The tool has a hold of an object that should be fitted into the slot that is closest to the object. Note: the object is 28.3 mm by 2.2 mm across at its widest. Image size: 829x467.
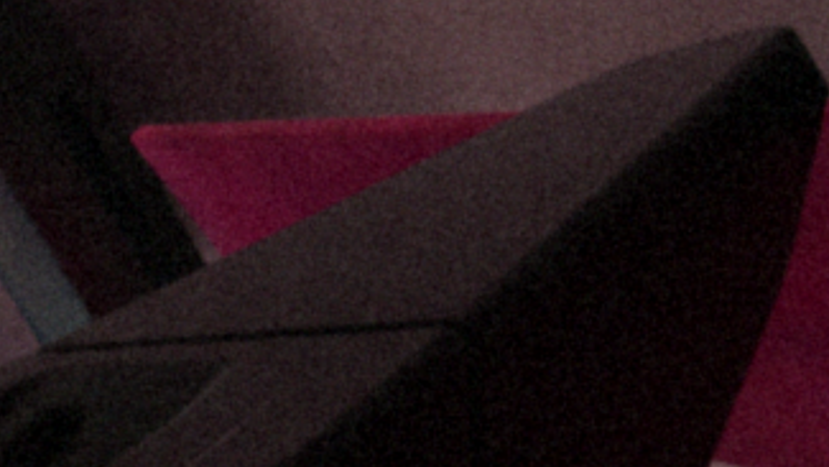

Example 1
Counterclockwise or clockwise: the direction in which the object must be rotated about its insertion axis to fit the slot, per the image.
clockwise

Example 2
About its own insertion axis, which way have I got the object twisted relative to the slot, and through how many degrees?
Counterclockwise, through 8 degrees.

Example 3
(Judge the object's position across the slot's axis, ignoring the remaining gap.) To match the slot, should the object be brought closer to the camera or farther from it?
Closer

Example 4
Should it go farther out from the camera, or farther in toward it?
Farther in toward the camera, 3 mm.

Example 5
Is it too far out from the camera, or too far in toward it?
Too far out from the camera, 3 mm.

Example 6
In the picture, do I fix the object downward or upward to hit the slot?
Fix it upward in the picture.
